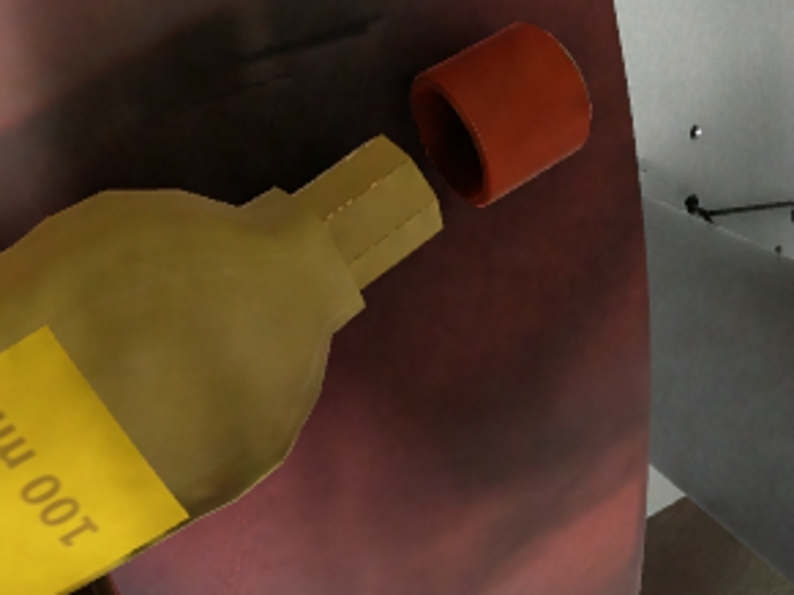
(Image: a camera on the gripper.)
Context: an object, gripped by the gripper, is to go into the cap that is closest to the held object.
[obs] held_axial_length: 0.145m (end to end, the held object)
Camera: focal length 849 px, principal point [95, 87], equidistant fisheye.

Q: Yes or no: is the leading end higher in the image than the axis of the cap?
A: No
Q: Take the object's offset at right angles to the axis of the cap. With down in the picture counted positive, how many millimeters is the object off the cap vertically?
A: 2.0 mm
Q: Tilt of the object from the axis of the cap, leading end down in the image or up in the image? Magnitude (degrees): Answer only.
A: Up, 7.8°
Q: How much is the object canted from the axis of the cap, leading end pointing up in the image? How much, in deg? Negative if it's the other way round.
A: 7.8
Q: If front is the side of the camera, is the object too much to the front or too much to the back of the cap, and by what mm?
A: Too much to the front, 2.0 mm.
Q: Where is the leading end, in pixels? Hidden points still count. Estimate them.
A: [405, 183]
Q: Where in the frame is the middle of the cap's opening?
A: [447, 143]
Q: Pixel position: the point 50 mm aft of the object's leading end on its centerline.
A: [87, 399]
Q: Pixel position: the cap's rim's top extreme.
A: [417, 87]
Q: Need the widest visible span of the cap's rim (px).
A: 125 px
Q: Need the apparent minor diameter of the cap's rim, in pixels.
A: 46 px
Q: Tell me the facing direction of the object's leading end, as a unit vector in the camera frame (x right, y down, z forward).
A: [0.84, -0.54, 0.08]
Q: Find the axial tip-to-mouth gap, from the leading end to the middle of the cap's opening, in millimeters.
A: 8.7 mm
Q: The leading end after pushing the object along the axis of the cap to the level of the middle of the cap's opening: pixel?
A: [458, 153]
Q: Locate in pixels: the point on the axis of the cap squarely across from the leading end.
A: [394, 171]
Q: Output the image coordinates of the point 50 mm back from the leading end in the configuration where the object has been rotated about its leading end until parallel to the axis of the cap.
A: [62, 353]
